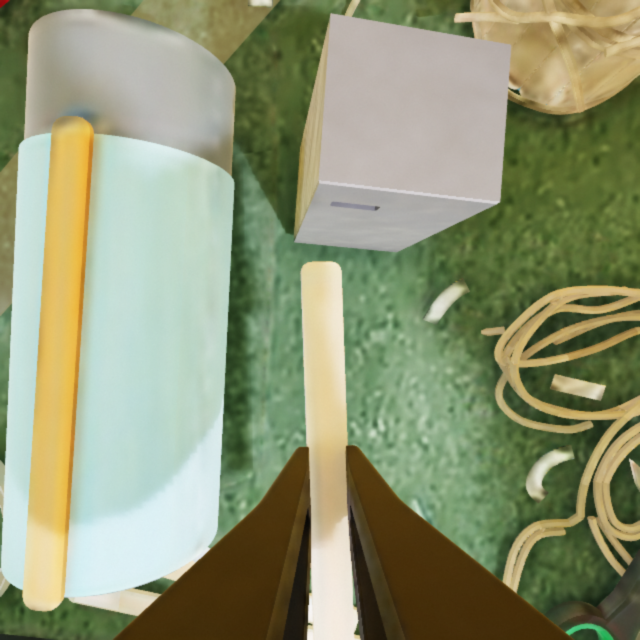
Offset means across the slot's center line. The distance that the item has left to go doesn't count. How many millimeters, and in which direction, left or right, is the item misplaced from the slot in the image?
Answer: 8 mm, left
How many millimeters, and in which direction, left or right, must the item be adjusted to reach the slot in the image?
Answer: 8 mm, right
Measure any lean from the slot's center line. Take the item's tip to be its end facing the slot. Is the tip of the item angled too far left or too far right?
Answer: Too far left
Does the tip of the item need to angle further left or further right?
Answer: Further right
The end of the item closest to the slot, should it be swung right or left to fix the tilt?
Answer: It should be swung right.
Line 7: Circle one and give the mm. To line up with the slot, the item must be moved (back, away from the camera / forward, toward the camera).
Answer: Back, away from the camera, 3 mm
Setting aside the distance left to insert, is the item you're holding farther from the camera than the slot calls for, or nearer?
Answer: Nearer
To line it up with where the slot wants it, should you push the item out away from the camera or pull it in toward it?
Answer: Push out
